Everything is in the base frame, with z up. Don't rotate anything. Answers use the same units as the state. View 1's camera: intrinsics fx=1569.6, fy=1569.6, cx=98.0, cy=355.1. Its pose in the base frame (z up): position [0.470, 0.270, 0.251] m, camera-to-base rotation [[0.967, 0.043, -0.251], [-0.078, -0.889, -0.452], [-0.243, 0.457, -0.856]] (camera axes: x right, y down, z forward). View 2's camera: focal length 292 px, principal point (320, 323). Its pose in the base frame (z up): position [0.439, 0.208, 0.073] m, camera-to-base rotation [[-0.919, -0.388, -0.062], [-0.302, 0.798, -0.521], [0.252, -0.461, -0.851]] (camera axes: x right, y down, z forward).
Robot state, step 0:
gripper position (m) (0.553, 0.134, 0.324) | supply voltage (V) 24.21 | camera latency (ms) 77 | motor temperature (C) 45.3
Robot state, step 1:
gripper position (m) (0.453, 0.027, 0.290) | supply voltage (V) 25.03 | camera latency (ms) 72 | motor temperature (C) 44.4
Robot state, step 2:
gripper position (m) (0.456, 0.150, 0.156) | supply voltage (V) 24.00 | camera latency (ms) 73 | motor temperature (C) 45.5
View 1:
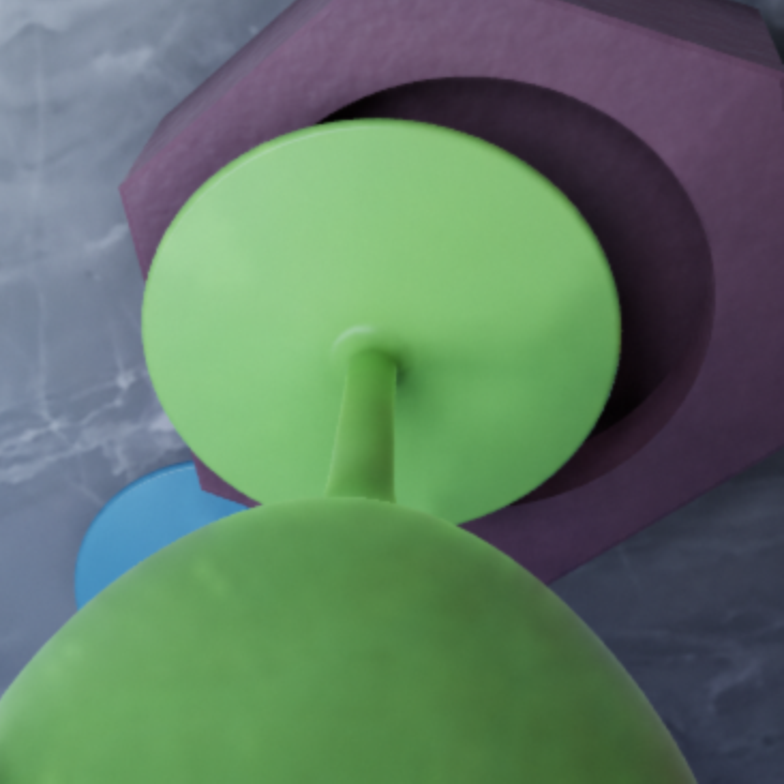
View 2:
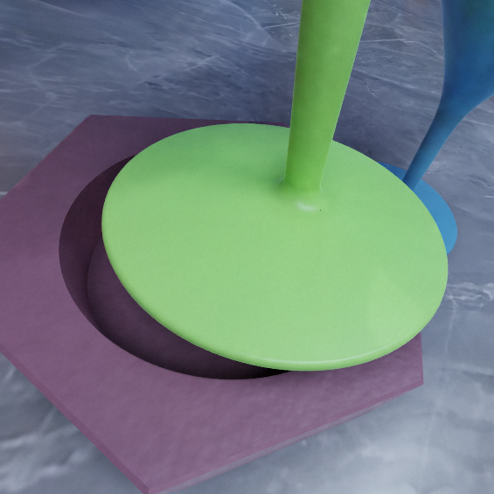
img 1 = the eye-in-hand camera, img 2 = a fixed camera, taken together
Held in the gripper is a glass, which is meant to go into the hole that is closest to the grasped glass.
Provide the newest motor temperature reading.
45.5 C
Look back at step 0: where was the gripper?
(0.553, 0.134, 0.324)
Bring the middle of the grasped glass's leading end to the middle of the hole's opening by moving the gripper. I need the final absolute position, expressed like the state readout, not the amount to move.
(0.469, 0.150, 0.144)
